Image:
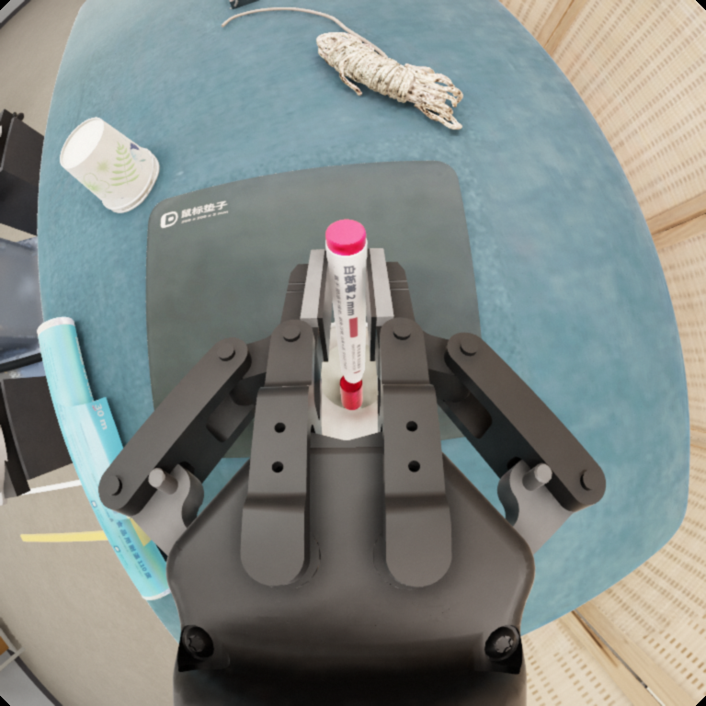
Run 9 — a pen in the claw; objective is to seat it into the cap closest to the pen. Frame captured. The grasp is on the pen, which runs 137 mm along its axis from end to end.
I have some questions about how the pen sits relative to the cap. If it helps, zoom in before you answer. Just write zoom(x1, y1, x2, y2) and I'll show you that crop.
zoom(300, 340, 400, 440)
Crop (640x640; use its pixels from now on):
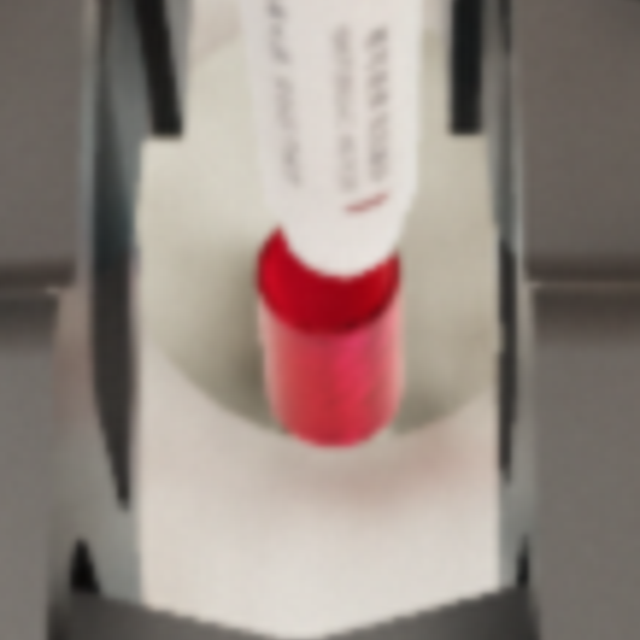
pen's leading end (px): (344, 265)
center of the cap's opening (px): (327, 270)
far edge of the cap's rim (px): (325, 214)
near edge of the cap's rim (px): (330, 327)
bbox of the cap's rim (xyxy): [264, 215, 391, 327]
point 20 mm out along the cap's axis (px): (322, 177)
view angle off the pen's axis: 21°
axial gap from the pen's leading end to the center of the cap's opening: 4.1 mm
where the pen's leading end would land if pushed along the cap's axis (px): (345, 283)
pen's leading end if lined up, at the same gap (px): (326, 252)

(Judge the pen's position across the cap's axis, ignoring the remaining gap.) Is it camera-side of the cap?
Yes.

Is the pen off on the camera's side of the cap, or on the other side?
the camera's side

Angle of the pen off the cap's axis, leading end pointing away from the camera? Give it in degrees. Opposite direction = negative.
7

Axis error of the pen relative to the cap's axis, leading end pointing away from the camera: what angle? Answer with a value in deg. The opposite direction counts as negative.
7
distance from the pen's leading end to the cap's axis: 2.5 mm
